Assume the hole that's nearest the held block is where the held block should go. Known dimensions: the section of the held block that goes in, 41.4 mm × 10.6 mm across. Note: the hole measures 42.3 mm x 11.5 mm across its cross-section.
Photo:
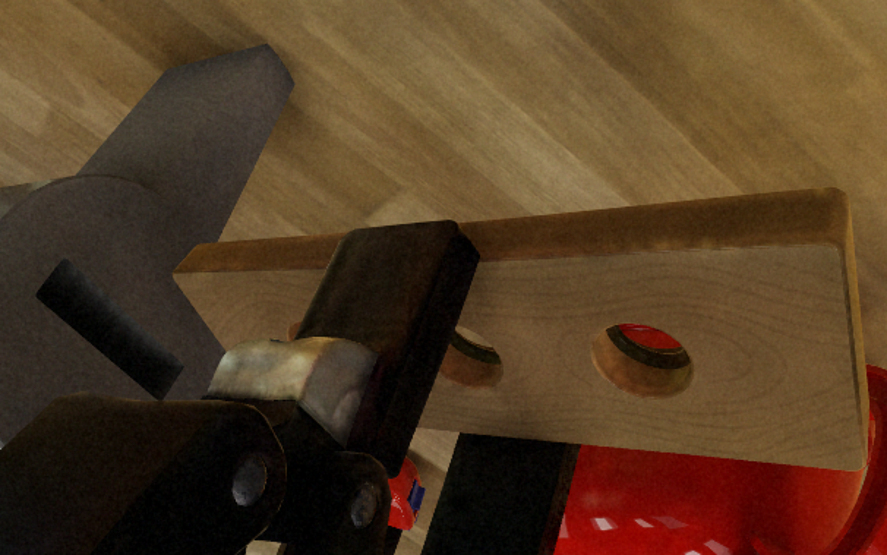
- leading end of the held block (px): (231, 333)
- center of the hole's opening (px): (115, 333)
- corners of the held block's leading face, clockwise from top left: (193, 243), (287, 380), (265, 412), (165, 276)
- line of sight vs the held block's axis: 44°
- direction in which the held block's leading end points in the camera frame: [-0.80, -0.02, 0.60]

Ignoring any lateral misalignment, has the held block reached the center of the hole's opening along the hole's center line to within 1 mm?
no
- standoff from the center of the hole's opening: 33.0 mm
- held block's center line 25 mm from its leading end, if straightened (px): (323, 334)
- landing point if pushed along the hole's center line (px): (130, 331)

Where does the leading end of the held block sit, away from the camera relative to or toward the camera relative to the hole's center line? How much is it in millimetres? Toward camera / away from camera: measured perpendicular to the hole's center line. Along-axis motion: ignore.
away, 4.1 mm

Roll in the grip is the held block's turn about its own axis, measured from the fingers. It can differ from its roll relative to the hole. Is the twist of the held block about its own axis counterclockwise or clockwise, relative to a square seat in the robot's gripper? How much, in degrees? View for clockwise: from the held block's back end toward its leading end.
clockwise, 11°

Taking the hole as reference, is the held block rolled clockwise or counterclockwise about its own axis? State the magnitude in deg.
clockwise, 9°

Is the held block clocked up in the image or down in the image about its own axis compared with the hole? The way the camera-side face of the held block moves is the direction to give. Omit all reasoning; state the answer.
up
